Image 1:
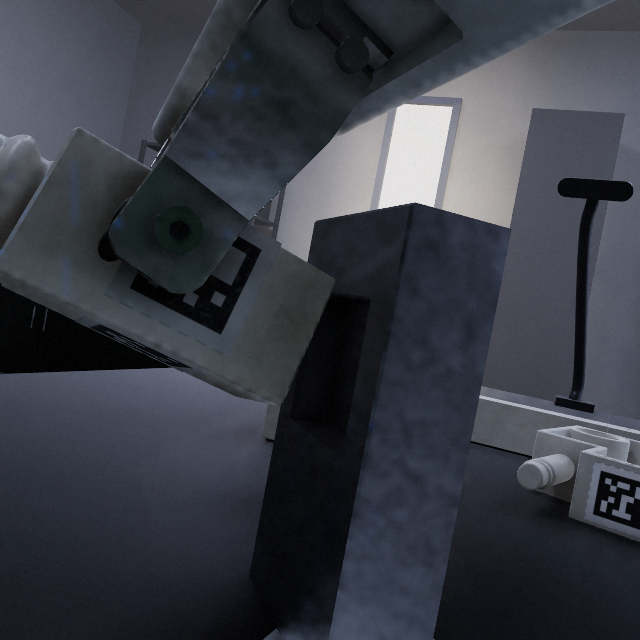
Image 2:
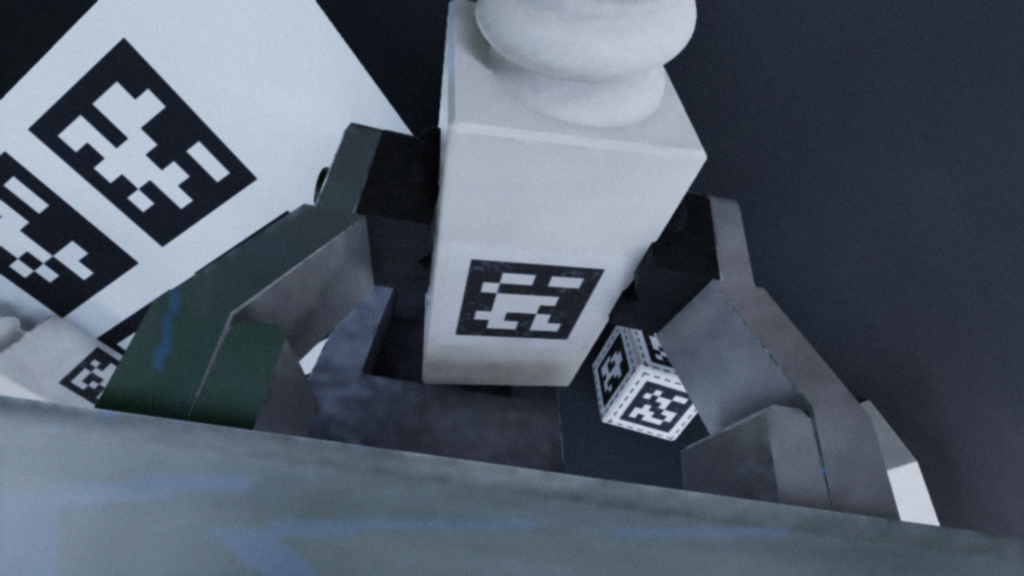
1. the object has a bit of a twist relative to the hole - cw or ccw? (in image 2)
ccw
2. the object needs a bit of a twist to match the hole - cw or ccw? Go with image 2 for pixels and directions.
cw
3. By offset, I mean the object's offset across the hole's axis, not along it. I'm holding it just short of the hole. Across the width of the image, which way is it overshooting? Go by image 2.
To the right.
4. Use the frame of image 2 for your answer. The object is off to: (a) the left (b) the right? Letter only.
b
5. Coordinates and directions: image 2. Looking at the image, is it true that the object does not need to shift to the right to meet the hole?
Yes
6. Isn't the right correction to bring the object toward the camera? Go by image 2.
No
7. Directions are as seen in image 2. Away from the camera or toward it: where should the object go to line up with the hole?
Away from it
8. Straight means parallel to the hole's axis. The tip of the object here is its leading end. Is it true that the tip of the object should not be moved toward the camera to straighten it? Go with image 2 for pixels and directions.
No
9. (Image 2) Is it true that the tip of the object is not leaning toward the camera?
Yes
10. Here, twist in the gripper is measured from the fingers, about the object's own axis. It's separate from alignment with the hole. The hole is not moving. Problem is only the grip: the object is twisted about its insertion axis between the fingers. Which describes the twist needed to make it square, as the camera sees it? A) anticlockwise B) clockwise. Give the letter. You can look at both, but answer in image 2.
B
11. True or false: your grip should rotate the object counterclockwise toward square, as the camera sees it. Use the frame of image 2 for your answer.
False
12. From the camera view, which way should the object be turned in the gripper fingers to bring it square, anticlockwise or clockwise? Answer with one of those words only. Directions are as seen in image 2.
clockwise
